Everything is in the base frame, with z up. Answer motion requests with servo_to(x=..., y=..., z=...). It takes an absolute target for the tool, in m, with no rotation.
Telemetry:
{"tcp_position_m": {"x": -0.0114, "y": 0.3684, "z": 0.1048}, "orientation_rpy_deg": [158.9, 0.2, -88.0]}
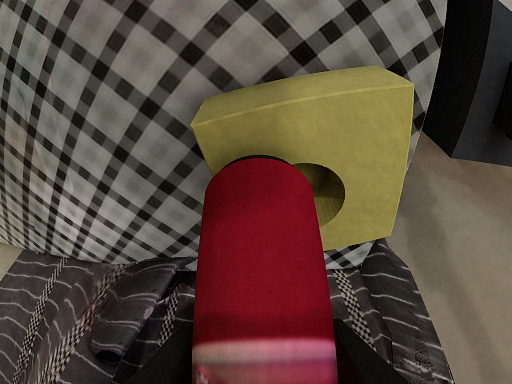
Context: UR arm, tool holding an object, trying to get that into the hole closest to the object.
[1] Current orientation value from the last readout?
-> [158.9, 0.2, -88.0]
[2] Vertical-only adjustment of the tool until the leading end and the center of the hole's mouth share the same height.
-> servo_to(x=-0.0114, y=0.3684, z=0.1022)
